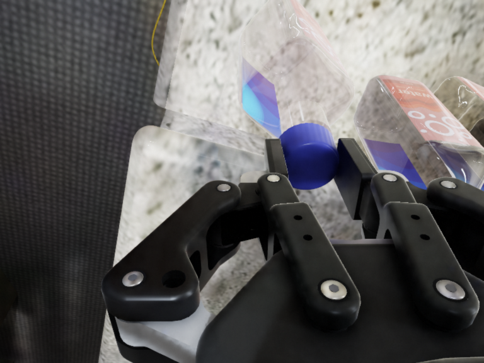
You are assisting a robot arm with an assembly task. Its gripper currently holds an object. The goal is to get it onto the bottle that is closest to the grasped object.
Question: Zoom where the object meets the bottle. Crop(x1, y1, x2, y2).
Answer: crop(280, 90, 380, 190)
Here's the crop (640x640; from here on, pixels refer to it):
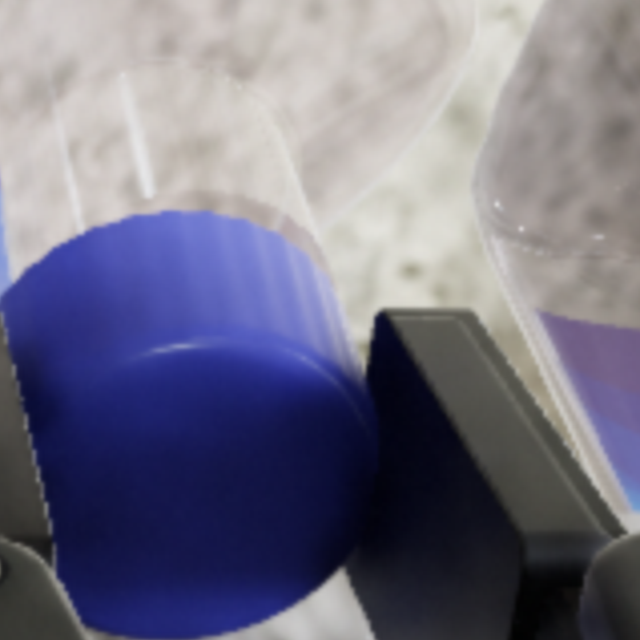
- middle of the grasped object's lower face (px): (158, 376)
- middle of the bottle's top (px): (178, 329)
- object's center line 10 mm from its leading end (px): (176, 450)
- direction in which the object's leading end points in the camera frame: [0.00, -0.64, 0.77]
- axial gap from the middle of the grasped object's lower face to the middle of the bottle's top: 3 mm
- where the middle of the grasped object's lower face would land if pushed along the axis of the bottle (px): (154, 357)
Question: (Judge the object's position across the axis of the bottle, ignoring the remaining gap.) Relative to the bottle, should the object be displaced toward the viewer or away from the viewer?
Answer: Toward the viewer
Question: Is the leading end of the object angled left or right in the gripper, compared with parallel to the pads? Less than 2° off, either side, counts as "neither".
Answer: neither
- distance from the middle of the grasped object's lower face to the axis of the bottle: 3 mm
